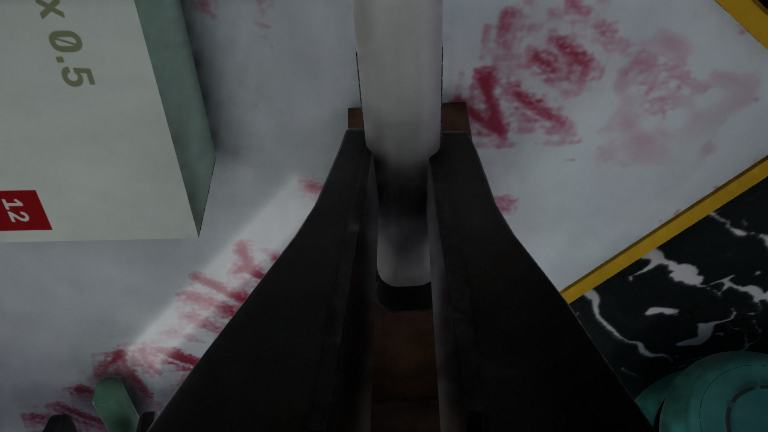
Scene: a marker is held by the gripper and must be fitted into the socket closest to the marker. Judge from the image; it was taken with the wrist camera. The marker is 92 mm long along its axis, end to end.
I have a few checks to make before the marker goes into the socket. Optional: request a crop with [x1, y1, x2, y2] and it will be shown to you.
[200, 60, 540, 400]
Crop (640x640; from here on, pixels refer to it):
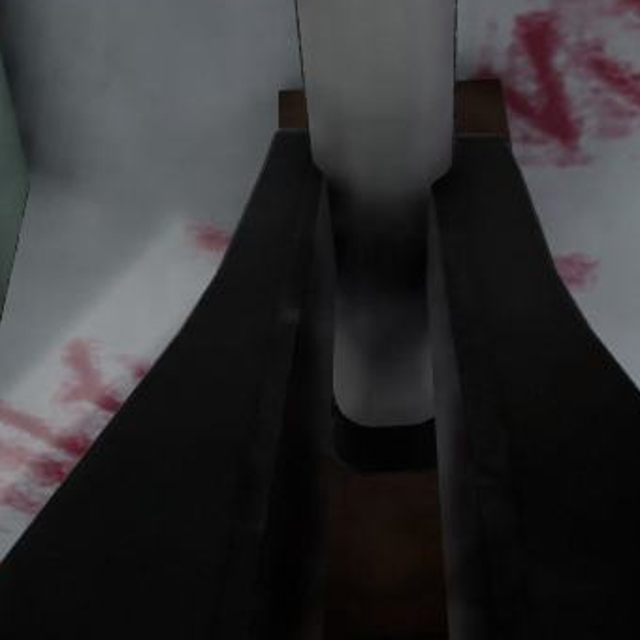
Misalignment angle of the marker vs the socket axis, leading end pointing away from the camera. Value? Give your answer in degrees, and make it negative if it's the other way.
12
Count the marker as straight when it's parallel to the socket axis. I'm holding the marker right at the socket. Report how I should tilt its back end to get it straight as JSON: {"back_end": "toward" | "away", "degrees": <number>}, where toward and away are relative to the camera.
{"back_end": "away", "degrees": 12}
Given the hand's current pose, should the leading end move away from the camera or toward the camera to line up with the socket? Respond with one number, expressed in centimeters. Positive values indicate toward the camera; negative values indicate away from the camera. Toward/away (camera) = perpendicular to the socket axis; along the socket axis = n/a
0.5
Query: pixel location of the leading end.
[391, 393]
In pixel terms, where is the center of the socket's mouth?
[394, 434]
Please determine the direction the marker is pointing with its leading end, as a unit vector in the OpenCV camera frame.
[0.04, 0.54, 0.84]
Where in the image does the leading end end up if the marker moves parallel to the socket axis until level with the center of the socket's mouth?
[391, 399]
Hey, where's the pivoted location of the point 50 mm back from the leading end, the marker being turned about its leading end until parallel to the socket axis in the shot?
[377, 45]
